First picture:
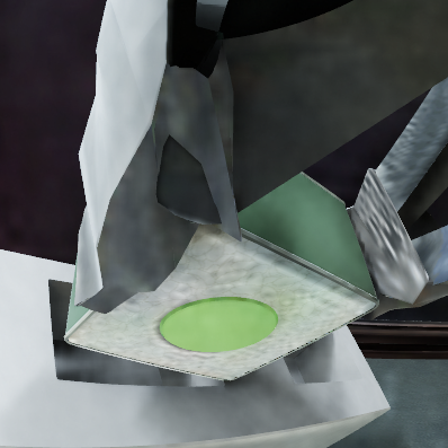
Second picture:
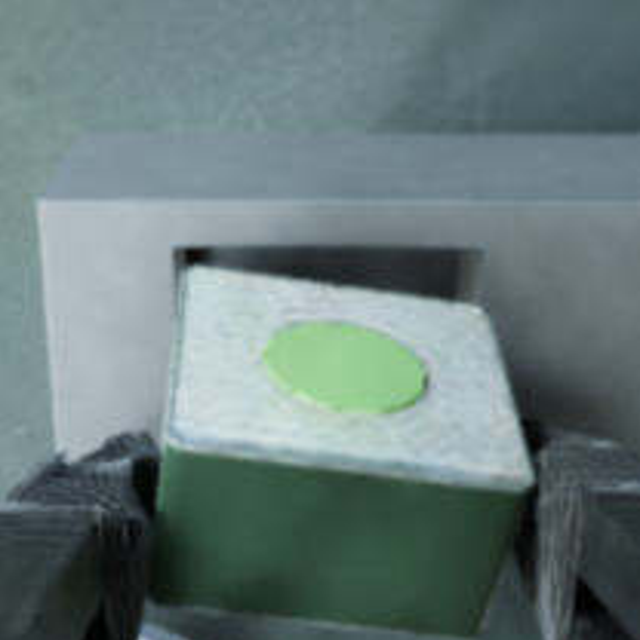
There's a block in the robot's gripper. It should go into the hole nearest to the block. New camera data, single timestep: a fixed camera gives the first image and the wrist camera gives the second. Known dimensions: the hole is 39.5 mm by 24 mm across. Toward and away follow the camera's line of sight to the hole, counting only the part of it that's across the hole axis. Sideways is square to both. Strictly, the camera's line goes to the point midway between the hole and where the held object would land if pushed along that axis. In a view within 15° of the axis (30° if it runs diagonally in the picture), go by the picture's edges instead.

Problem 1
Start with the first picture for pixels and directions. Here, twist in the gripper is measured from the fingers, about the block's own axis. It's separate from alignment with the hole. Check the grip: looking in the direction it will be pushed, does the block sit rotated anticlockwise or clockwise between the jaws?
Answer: It sits rotated clockwise between the jaws.

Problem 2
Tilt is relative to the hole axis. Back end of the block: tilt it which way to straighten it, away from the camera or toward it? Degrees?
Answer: Away from the camera, 8°

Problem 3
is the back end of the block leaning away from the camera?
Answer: no

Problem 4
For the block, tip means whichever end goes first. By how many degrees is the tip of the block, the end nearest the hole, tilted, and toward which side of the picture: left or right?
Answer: 9° to the left

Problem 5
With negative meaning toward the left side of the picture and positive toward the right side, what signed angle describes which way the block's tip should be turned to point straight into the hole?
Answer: +9°

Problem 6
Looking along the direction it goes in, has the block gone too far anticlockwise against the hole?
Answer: No

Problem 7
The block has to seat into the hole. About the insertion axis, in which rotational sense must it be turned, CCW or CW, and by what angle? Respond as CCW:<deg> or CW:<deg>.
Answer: CCW:9

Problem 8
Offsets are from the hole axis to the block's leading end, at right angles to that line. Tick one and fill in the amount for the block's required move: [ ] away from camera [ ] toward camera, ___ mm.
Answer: Away from camera, 0.8 mm
